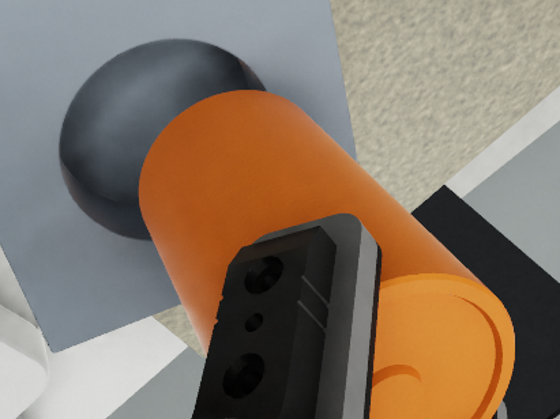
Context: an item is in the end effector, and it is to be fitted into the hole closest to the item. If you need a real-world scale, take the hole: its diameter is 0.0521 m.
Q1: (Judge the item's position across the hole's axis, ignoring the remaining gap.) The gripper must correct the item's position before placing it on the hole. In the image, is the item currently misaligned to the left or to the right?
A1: To the right

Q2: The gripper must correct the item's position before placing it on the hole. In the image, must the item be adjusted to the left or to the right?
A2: To the left

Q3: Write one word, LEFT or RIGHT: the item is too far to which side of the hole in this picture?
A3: RIGHT

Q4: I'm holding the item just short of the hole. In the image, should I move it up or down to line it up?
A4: up

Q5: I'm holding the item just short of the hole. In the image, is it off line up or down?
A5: down
